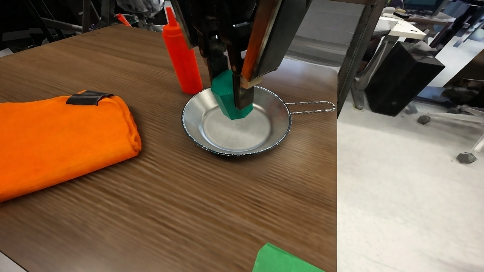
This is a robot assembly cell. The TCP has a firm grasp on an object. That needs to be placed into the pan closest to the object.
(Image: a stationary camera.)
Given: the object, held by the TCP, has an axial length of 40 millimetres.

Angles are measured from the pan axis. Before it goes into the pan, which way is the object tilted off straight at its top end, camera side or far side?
Camera side
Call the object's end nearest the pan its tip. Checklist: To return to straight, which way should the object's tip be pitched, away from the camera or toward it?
The tip should be pitched 9° toward the camera.
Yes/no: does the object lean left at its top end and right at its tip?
yes
